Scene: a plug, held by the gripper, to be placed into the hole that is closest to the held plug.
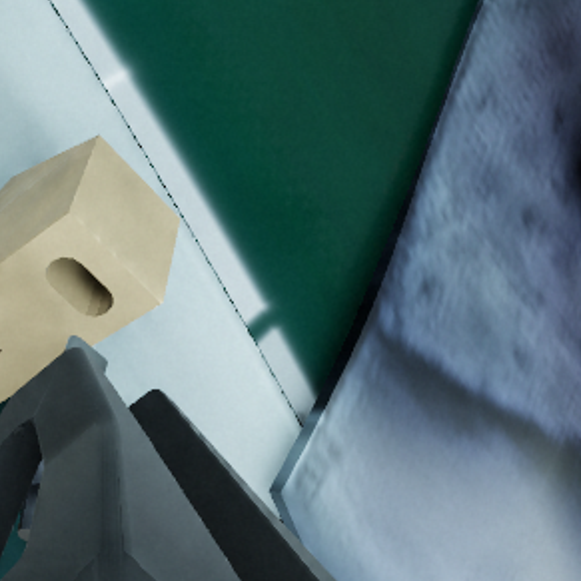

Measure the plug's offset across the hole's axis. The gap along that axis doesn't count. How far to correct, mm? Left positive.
4 mm
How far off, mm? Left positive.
-4 mm
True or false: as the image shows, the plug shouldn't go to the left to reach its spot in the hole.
False
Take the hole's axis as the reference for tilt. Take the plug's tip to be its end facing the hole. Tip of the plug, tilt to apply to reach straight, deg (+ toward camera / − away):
-9°
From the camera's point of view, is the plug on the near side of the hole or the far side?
The far side.
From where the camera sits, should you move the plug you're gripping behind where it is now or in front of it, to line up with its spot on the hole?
In front
